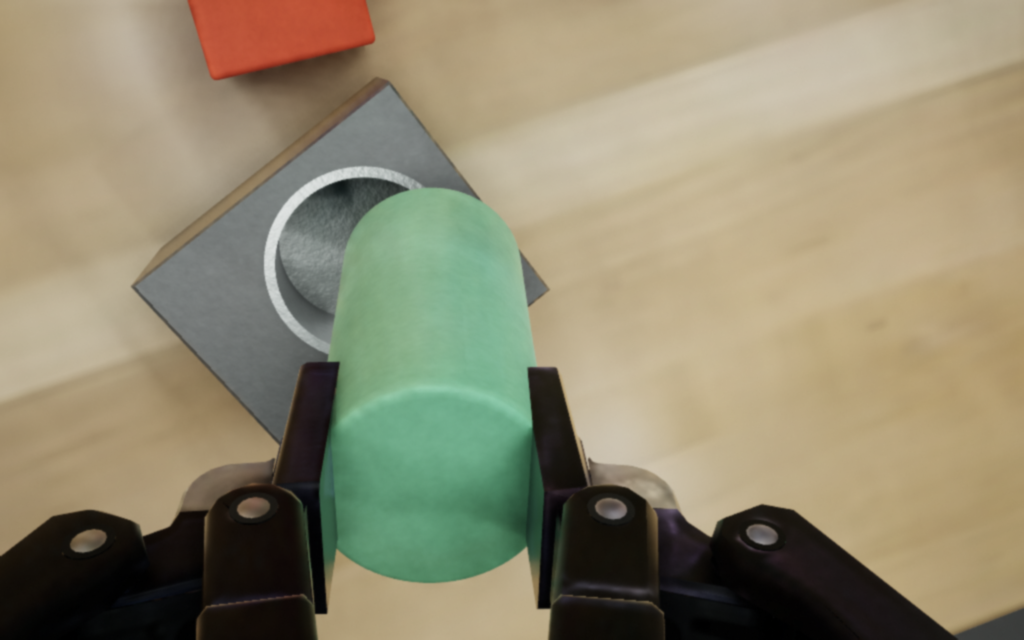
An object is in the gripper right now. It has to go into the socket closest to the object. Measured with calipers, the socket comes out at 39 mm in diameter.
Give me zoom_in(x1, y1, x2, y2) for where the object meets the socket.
zoom_in(140, 0, 730, 590)
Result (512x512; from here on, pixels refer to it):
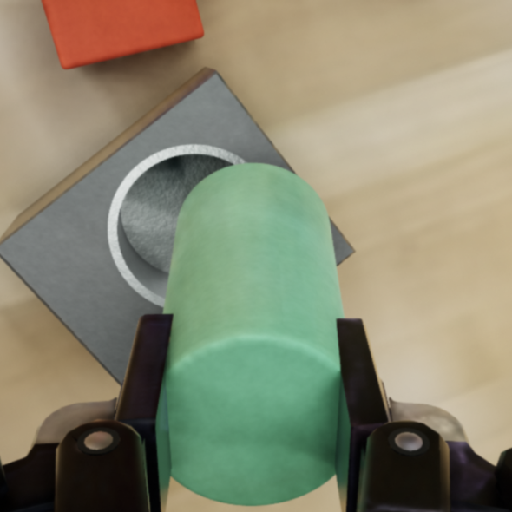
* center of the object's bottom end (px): [254, 232]
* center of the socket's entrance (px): [195, 230]
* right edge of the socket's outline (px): [272, 227]
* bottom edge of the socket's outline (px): [198, 304]
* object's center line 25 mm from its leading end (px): [253, 283]
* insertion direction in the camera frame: [-0.19, -0.25, 0.95]
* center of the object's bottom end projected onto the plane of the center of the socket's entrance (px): [251, 226]
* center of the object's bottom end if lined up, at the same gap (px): [197, 236]
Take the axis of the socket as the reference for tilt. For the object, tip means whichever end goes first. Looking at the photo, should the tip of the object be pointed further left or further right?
It should be pointed further left.
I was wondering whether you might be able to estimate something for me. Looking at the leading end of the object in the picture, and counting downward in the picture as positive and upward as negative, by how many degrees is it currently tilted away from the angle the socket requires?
-16°
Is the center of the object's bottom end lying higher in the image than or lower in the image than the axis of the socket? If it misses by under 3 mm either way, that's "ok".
ok
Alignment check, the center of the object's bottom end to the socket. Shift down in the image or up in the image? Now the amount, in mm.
0.5 mm down
